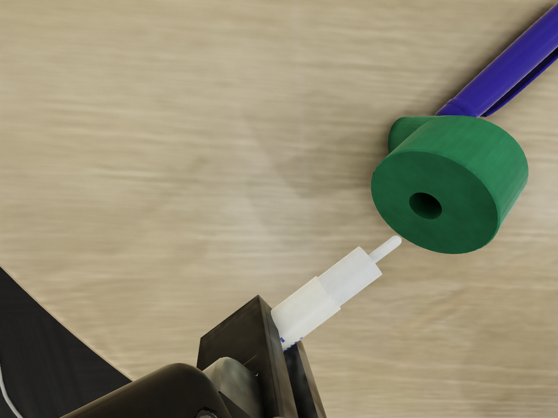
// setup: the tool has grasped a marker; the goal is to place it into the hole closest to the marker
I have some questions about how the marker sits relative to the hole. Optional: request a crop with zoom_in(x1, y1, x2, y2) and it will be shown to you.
zoom_in(260, 120, 480, 340)
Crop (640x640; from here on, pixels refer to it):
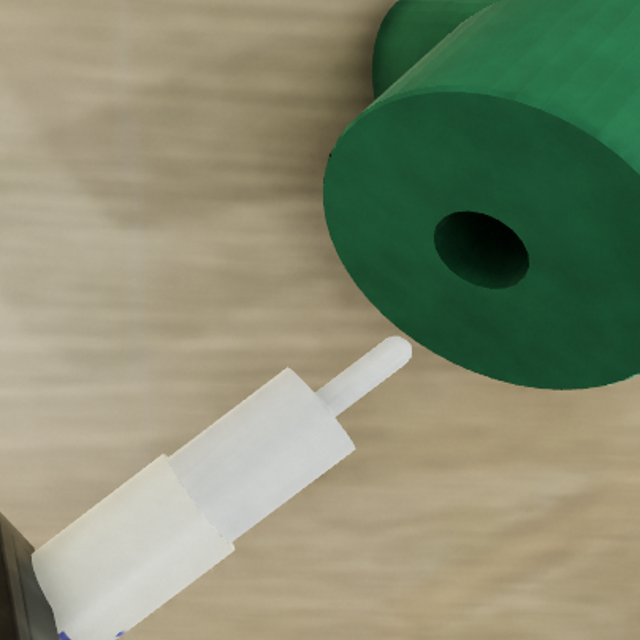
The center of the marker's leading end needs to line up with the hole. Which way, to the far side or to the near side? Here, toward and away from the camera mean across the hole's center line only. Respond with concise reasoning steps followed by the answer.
Leading end at [408, 341], hole at [479, 250]
Gap along the axis ≈ 18.9 mm
Pushed straight in, it lands at [502, 231]
Its miss has a component of 28.6 px to the near side
Scale that way ≈ 7.05 px/mm
Offset = 28.6 / 7.05 = 4.1 mm
So: far side
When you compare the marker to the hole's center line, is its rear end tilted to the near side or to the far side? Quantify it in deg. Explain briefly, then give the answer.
If it were straight, the marker would be seen about 52° from end-on
It's seen about 77° from end-on
Its rear end leans 77 - 52 = 25° to the far side, so its leading end points to the near side
So: 25 degrees to the far side
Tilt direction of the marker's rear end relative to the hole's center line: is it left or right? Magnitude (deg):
11 degrees left
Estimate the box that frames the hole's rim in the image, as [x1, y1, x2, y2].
[434, 211, 528, 288]
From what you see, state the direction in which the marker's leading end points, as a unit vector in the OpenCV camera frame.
[0.79, -0.61, -0.04]
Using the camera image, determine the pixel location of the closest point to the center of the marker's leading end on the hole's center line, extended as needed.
[386, 357]
